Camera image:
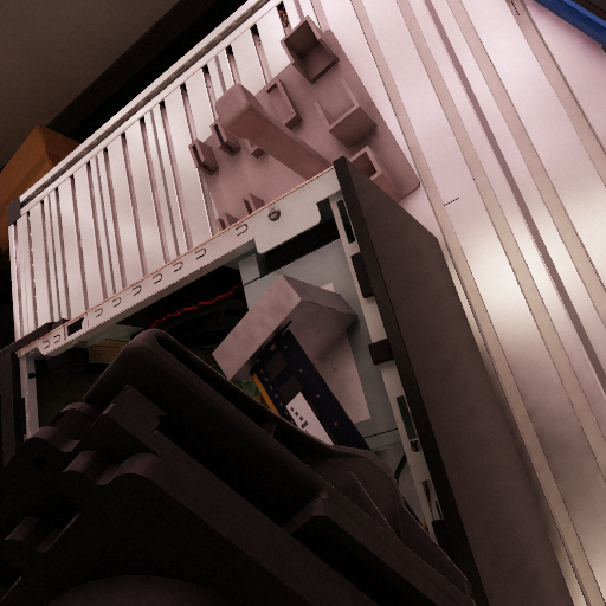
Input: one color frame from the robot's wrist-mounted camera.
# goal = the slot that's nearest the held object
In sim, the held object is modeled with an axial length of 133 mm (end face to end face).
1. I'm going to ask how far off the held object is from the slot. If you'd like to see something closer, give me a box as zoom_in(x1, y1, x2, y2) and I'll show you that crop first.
zoom_in(210, 290, 380, 460)
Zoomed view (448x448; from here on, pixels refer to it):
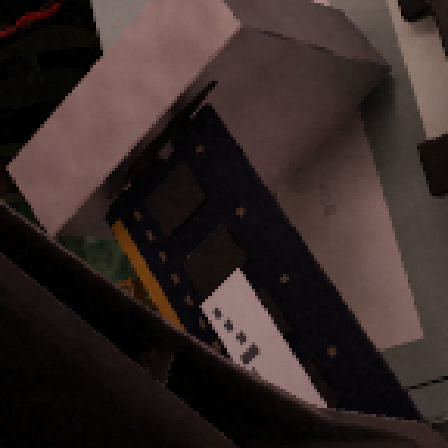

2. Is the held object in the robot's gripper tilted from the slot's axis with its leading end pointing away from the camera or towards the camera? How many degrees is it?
away, 3°

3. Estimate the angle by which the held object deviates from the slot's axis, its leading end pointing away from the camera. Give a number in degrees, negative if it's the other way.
3

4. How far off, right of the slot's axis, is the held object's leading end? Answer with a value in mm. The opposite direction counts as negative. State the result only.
-3

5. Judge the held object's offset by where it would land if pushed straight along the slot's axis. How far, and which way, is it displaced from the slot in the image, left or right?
3 mm left

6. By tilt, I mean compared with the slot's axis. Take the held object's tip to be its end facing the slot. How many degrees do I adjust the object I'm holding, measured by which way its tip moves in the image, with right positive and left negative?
-3°

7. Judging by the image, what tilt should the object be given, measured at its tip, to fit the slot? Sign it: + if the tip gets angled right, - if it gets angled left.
-3°

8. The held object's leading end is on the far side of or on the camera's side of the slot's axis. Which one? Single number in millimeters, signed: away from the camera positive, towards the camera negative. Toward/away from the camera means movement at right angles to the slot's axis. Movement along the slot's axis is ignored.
2

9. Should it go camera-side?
Yes.
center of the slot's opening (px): (161, 141)
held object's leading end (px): (155, 160)
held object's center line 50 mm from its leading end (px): (299, 388)
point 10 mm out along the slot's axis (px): (190, 182)
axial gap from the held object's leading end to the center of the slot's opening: 1 mm
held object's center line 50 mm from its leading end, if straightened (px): (313, 384)
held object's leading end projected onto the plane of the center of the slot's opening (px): (151, 154)
